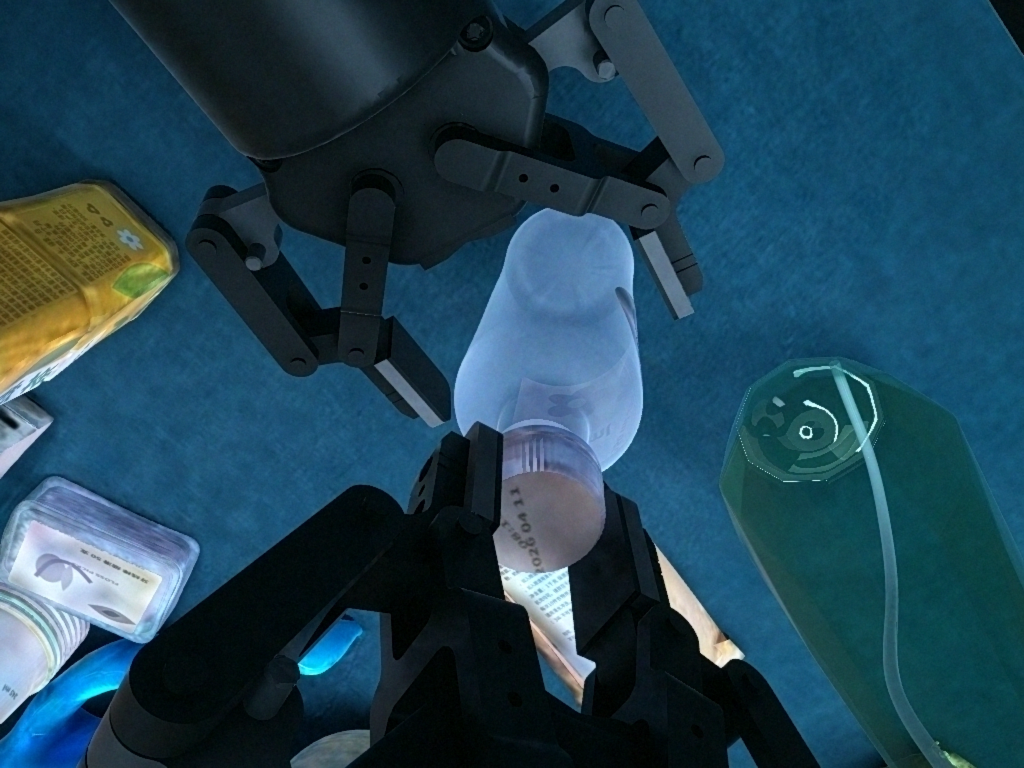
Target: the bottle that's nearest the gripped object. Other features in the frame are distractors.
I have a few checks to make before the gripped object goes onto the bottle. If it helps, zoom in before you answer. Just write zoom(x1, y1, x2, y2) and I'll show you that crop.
zoom(440, 370, 660, 590)
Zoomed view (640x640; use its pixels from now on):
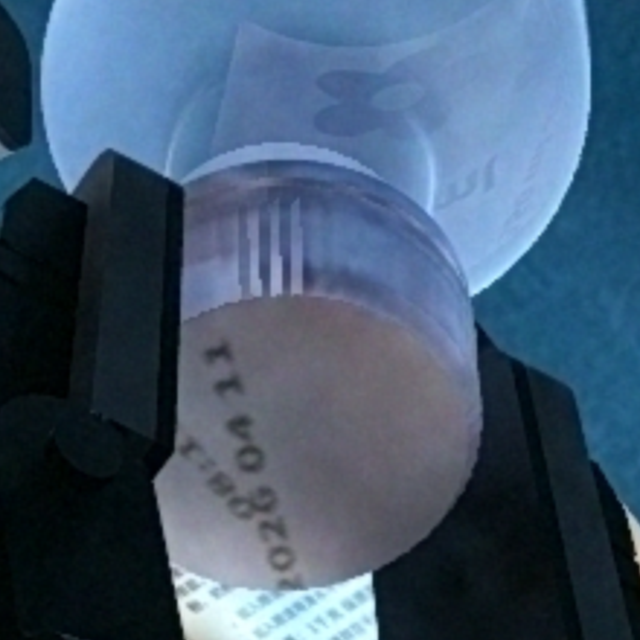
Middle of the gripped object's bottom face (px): (281, 321)
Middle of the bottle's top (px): (285, 268)
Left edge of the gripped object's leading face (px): (91, 312)
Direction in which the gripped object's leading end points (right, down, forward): [-0.02, -0.46, 0.89]
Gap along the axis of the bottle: 5.8 mm
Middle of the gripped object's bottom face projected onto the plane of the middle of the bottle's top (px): (284, 287)

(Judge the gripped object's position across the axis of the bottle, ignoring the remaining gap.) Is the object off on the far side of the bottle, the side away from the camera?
Yes

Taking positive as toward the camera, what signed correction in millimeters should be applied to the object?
+2.0 mm

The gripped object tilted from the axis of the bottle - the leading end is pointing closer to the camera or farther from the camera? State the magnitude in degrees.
Closer, 2°

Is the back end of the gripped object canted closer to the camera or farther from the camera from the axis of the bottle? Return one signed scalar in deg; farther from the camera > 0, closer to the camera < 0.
2

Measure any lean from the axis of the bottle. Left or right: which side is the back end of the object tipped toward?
Right

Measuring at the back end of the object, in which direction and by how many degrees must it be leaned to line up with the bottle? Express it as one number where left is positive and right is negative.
+6°
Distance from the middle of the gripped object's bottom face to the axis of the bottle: 2.0 mm
